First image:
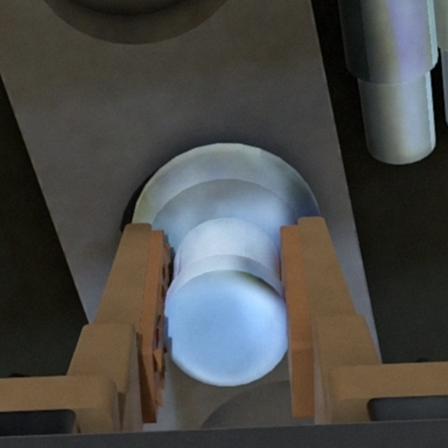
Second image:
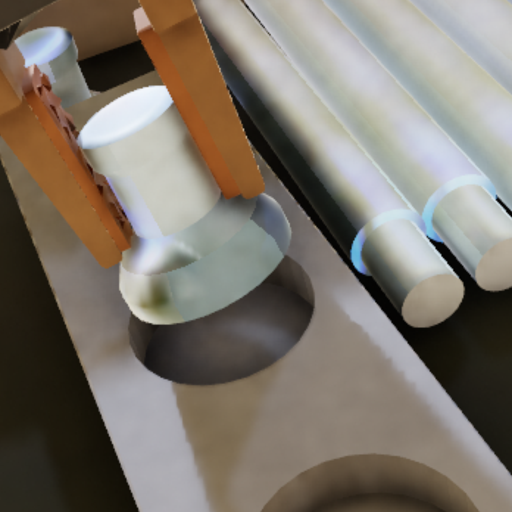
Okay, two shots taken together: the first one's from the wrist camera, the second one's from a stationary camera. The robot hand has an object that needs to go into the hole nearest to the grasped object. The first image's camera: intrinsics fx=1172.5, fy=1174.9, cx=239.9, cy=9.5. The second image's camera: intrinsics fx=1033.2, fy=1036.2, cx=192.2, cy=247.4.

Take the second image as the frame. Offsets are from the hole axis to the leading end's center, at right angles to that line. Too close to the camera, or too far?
Too far.

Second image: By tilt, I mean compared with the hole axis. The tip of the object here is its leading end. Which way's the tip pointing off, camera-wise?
Toward the camera.

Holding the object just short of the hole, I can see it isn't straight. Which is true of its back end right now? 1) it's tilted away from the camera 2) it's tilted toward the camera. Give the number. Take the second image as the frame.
1
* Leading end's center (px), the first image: (227, 232)
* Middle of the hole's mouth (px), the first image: (216, 228)
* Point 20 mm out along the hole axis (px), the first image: (237, 300)
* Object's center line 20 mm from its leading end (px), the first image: (226, 286)
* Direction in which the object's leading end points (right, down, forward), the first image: [-0.01, -0.25, 0.97]
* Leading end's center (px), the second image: (208, 264)
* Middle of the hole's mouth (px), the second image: (219, 310)
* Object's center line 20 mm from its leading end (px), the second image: (160, 177)
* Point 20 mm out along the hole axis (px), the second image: (193, 232)
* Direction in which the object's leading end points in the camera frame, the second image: [0.44, 0.78, 0.45]
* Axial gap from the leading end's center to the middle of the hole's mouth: 7.7 mm
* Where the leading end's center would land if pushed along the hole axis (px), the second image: (218, 293)
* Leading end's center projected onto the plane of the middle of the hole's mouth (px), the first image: (219, 206)

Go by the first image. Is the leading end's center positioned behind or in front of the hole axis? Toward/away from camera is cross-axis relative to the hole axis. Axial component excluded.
In front

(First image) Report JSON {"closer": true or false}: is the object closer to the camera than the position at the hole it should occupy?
{"closer": true}
